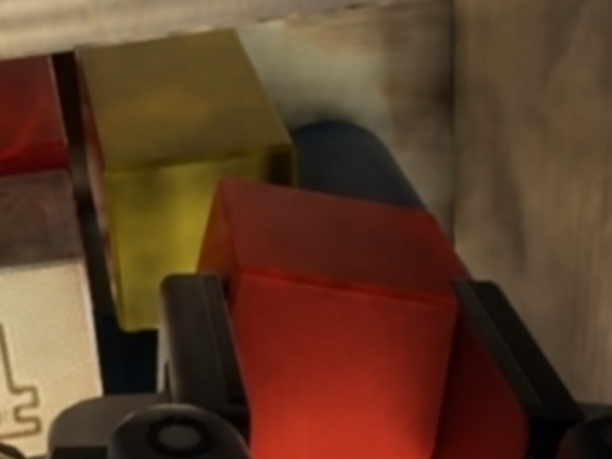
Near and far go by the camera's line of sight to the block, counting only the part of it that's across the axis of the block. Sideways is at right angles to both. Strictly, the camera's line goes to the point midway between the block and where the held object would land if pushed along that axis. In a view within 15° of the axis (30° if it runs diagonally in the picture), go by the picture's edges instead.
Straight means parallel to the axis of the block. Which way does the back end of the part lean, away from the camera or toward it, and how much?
Toward the camera, 4 degrees.

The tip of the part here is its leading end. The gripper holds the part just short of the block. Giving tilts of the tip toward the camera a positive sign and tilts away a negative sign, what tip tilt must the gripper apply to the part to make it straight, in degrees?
+4°

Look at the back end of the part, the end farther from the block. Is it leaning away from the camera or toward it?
Toward it

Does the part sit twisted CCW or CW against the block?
It sits twisted 16° CW.

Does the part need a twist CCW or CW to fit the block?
It needs a 16° twist CCW.

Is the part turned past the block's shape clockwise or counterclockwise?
clockwise

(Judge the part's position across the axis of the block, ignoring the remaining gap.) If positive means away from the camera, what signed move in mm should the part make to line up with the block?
+2.4 mm

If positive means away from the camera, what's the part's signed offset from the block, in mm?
-2.4 mm

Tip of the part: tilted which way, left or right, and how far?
4° to the right

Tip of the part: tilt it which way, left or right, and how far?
4° to the left

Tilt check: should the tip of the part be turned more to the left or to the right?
left

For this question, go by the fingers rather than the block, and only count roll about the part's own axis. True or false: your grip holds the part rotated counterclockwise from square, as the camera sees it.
False

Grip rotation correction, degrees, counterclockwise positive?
+9°

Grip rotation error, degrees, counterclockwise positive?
-9°

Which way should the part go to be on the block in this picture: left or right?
left

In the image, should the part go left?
Yes
